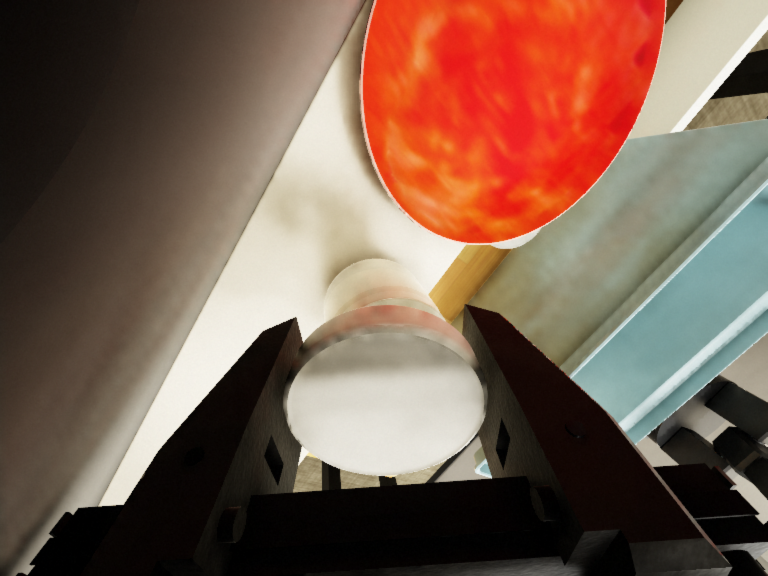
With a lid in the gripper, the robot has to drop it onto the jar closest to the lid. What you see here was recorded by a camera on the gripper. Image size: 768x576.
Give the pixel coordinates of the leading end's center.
(385, 384)

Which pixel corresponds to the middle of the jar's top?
(391, 354)

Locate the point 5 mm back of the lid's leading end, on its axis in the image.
(385, 400)

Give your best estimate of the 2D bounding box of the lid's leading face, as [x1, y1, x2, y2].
[291, 303, 477, 446]

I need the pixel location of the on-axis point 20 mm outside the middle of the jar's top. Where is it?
(409, 404)

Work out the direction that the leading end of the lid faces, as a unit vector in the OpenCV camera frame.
[-0.02, -0.44, 0.90]

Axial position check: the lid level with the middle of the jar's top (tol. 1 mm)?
No

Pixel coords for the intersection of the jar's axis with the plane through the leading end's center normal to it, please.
(407, 398)

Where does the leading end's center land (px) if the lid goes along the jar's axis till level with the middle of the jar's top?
(372, 341)

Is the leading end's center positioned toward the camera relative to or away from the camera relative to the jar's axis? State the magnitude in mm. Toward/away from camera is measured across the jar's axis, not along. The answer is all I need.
Toward, 7 mm

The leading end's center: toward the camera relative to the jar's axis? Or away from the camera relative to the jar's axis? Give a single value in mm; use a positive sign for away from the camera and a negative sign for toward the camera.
-7

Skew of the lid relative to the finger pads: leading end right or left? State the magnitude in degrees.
0°

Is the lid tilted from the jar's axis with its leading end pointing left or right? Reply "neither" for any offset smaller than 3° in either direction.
Right

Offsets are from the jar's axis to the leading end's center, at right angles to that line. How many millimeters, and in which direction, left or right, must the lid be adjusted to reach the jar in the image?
4 mm, right

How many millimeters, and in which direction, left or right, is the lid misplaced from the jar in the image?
4 mm, left
